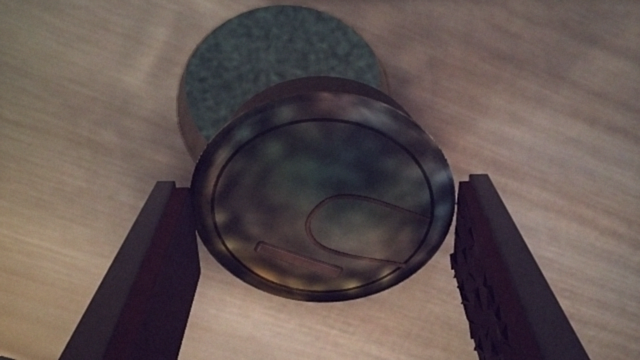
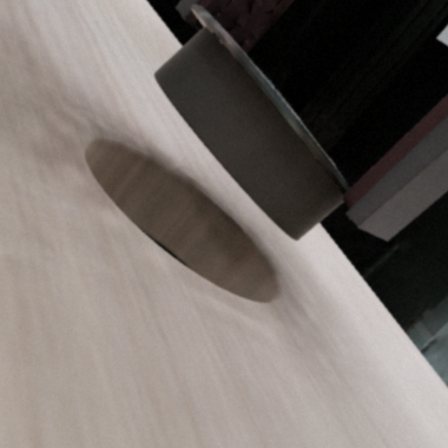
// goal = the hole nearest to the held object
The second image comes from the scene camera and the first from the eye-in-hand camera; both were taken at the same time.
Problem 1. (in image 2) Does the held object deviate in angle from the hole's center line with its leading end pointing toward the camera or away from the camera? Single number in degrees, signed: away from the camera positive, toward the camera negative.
-6
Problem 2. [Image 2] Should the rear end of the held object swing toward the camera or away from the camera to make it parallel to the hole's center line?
toward
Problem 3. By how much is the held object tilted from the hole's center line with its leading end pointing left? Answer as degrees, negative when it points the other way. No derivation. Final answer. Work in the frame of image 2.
+9
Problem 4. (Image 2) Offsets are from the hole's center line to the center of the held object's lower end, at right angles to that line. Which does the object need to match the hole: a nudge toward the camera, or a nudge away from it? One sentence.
It needs a nudge toward the camera.
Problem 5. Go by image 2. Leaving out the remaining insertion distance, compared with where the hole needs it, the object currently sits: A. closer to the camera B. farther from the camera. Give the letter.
B
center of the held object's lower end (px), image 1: (321, 168)
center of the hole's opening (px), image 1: (284, 112)
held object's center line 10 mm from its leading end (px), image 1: (321, 199)
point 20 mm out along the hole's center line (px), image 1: (287, 151)
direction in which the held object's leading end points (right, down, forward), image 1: [0.01, -0.59, 0.81]
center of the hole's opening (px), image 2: (190, 219)
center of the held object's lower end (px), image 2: (229, 160)
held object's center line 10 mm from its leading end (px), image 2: (266, 127)
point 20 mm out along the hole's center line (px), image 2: (257, 138)
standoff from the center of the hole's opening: 11.6 mm
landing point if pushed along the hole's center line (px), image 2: (194, 203)
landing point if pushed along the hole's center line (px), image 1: (317, 145)
